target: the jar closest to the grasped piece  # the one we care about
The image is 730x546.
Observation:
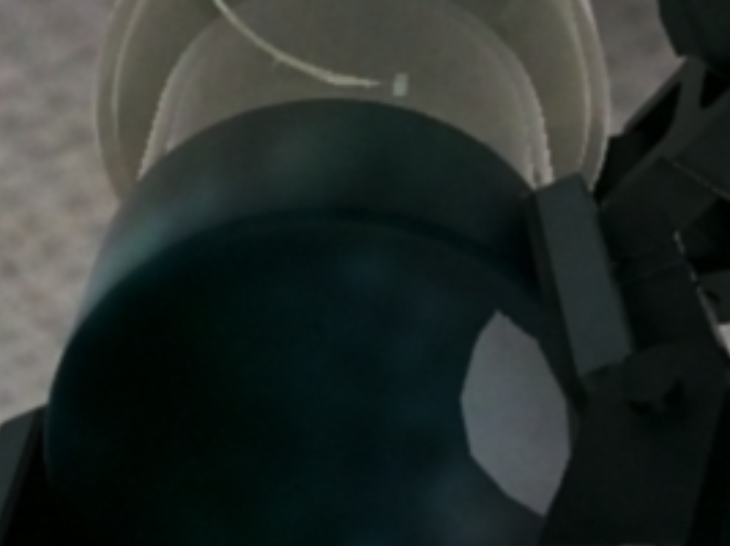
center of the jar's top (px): (344, 266)
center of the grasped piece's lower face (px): (334, 317)
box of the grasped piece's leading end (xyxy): [89, 98, 574, 509]
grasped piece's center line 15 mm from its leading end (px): (331, 389)
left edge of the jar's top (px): (120, 254)
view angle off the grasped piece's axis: 33 degrees
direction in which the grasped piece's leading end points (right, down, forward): [-0.04, -0.40, 0.92]
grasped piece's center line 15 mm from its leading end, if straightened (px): (328, 401)
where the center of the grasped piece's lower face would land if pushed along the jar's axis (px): (336, 287)
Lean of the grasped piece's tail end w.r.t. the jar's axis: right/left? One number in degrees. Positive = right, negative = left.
1
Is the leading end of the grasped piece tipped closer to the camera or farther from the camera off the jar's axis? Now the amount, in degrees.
7 degrees farther
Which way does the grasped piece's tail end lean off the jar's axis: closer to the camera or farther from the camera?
closer
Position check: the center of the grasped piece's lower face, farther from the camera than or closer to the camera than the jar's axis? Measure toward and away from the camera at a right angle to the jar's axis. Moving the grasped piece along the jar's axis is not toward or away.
farther
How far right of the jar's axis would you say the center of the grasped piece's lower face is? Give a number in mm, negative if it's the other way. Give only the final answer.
-0.9
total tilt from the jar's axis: 7 degrees
